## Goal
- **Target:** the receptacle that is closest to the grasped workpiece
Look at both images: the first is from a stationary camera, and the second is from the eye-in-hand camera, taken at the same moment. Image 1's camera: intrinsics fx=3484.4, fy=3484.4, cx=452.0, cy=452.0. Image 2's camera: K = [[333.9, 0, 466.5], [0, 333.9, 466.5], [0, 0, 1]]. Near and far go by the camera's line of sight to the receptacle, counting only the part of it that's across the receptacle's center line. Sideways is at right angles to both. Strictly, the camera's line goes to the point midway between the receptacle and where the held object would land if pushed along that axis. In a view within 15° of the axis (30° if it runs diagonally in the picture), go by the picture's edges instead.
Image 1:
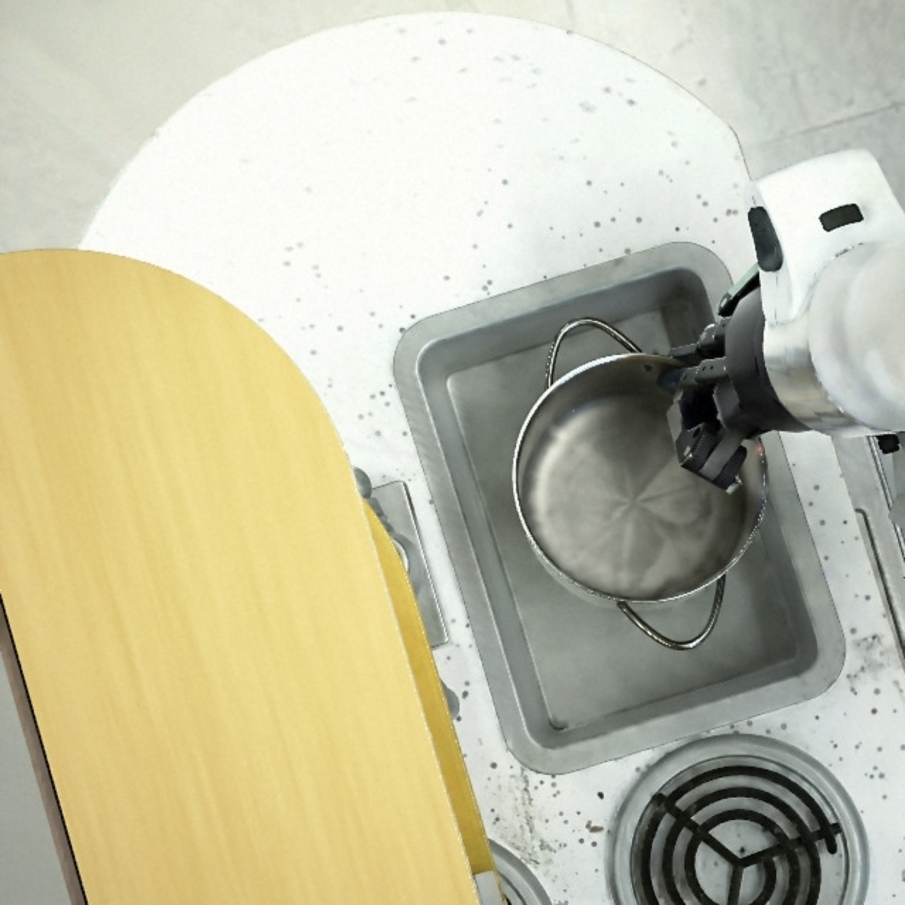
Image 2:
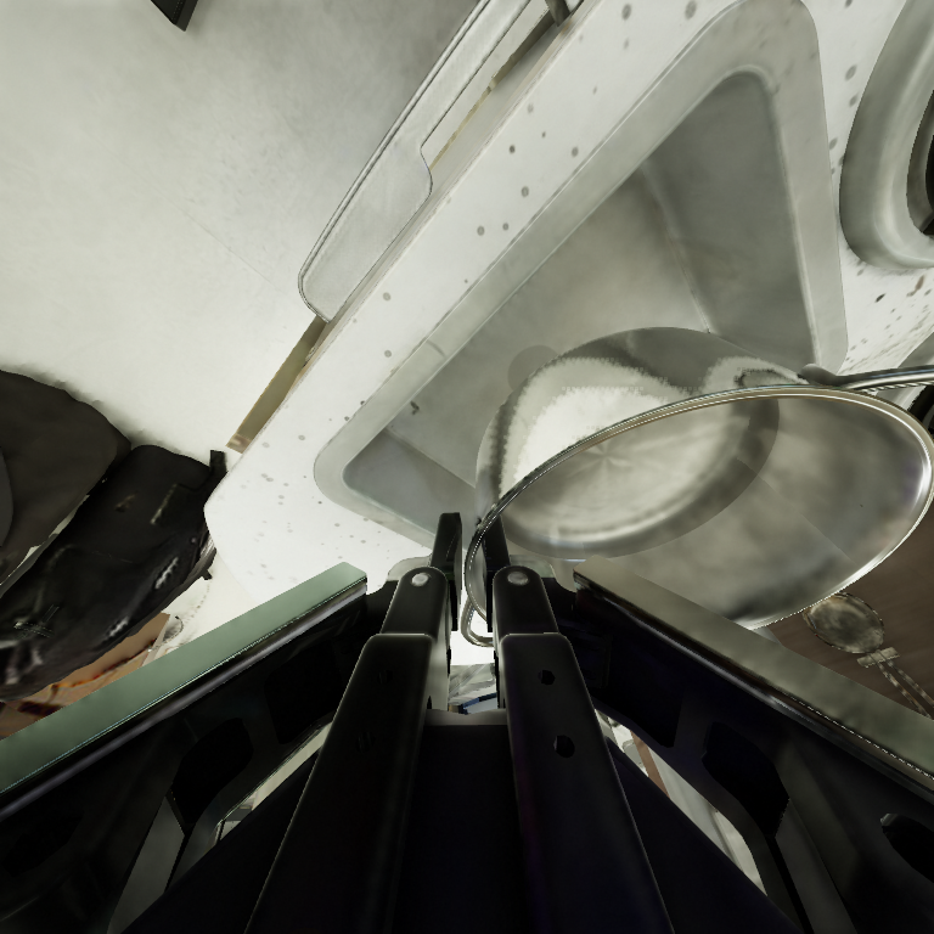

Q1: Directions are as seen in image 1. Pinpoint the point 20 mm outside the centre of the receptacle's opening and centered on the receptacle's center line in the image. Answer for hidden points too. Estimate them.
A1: [616, 502]
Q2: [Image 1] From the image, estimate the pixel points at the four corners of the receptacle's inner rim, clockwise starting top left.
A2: [411, 348], [696, 259], [825, 665], [536, 754]
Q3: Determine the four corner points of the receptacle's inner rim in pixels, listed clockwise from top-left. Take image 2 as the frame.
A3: [759, 38], [821, 377], [510, 573], [330, 481]
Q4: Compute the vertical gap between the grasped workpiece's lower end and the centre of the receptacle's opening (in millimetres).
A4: 33.2
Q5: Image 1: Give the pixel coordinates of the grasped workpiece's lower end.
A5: [633, 502]
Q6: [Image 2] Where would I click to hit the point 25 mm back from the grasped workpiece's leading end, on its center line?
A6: [624, 492]
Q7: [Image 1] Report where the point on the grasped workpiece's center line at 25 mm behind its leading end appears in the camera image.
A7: [636, 492]
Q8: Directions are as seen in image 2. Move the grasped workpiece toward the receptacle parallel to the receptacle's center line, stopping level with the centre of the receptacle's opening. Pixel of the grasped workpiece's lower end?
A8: [576, 416]
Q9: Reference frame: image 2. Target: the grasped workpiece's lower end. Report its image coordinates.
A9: [604, 454]
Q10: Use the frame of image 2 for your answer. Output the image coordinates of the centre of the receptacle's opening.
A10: [577, 429]
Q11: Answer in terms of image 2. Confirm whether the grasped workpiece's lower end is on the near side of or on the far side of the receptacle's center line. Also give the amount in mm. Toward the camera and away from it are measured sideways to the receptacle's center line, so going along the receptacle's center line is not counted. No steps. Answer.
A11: 8.3 mm to the near side
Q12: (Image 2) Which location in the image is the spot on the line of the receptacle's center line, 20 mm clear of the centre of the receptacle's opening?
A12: [593, 451]
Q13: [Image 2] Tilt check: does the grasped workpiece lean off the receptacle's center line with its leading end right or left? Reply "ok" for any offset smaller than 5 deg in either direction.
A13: Right
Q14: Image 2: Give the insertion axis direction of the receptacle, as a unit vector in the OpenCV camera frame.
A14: [-0.14, -0.64, 0.76]
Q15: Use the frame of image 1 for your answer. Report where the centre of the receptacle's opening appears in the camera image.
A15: [616, 505]
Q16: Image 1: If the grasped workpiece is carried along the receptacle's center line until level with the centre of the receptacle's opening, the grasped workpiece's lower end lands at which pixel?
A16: [633, 508]
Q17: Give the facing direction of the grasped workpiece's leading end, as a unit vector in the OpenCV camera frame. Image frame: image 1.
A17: [0.00, 0.22, 0.97]
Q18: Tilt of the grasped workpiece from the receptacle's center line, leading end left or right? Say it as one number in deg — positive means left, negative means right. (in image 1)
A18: +3
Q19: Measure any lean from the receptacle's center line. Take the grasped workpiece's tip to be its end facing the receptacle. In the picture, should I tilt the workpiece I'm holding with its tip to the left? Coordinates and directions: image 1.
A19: No
